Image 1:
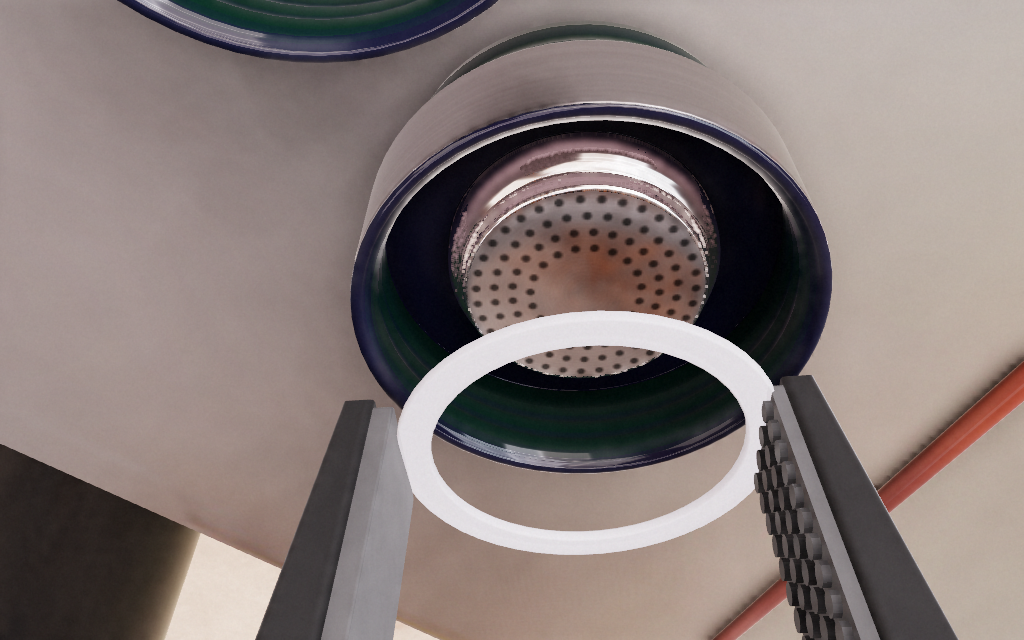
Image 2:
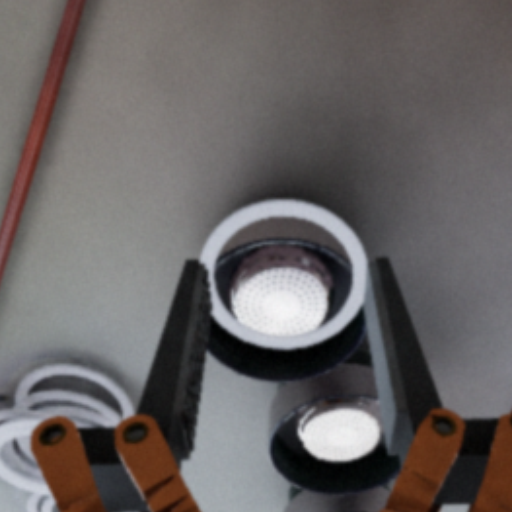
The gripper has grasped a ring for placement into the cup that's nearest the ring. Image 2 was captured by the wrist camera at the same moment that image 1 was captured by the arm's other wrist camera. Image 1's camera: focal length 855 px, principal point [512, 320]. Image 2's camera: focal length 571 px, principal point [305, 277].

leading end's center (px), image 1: [587, 445]
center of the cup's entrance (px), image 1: [588, 323]
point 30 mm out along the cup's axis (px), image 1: [602, 491]
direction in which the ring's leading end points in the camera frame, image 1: [-0.02, -0.70, 0.71]
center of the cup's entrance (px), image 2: [281, 317]
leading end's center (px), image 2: [283, 278]
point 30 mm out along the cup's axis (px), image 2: [282, 372]
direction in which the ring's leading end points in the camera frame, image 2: [-0.02, -0.50, 0.87]
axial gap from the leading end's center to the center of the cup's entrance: 4.9 mm
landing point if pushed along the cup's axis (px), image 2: [283, 270]
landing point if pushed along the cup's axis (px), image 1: [585, 422]
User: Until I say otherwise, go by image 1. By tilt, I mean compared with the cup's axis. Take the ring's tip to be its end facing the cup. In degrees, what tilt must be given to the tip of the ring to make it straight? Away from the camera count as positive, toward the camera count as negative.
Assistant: +4°
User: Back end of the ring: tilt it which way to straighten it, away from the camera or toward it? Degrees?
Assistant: Toward the camera, 4°
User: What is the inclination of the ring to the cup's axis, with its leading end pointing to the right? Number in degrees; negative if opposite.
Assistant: -1
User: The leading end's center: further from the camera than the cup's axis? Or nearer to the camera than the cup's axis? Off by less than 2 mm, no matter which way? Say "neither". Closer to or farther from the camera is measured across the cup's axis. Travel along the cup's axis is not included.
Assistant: further
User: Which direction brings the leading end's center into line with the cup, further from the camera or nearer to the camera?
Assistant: nearer
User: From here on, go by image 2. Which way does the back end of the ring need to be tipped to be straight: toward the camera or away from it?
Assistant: The back end needs to be tipped away from the camera.
